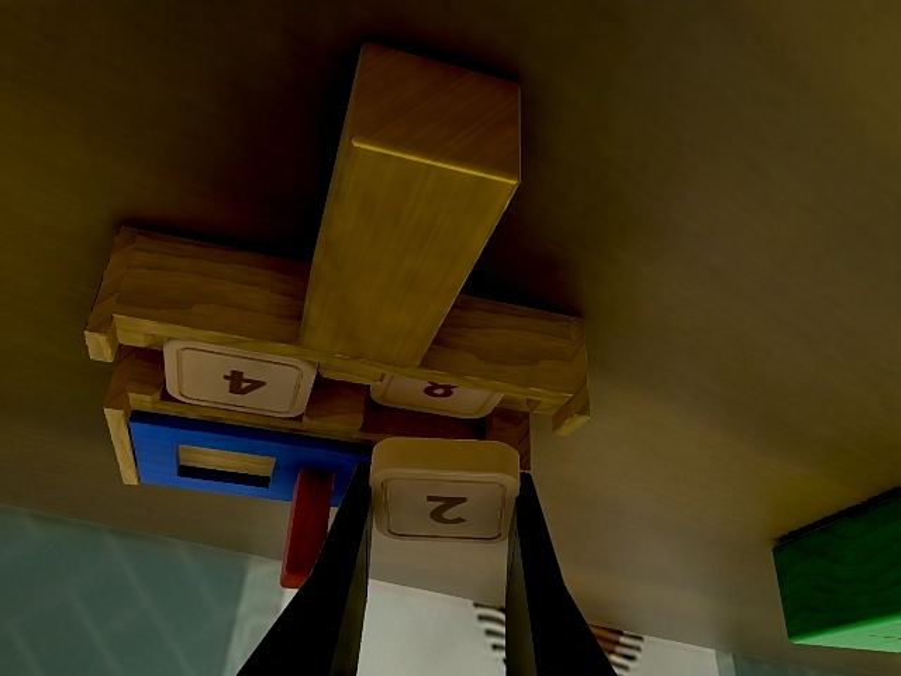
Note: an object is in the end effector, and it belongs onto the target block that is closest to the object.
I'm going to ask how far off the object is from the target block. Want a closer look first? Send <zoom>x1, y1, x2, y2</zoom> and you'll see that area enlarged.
<zoom>360, 320, 620, 580</zoom>
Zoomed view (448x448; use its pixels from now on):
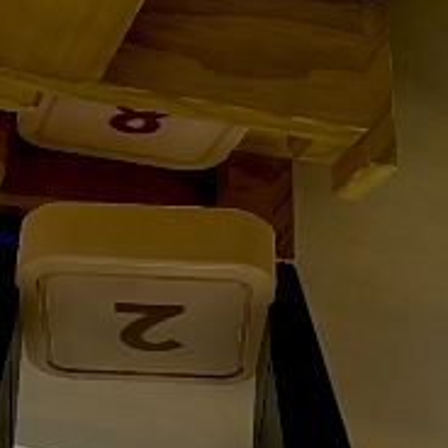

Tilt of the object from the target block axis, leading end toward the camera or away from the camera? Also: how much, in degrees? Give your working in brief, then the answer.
If it were straight, the object would be seen about 70° from end-on
It's seen about 59° from end-on
Its tail end leans 70 - 59 = 11° toward the camera, so its leading end points away from the camera
Answer: Away, 11°

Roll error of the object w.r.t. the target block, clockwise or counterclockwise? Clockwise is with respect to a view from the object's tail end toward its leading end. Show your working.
Across its leading end, its midline runs from (27, 265) to (269, 275)
Matched to the target block, that would run from (29, 247) to (261, 292)
So it's rolled about 16° counterclockwise
Answer: Counterclockwise

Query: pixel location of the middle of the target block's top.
(141, 116)

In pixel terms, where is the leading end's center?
(148, 270)

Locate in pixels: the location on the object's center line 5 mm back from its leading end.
(145, 308)

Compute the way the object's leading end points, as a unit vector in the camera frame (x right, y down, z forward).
[0.04, -0.75, 0.66]

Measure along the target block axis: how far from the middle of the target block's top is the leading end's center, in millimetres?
19.8 mm

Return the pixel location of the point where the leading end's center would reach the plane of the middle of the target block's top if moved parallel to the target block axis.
(155, 118)

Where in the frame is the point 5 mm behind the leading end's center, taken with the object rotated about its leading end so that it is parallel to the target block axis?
(146, 312)
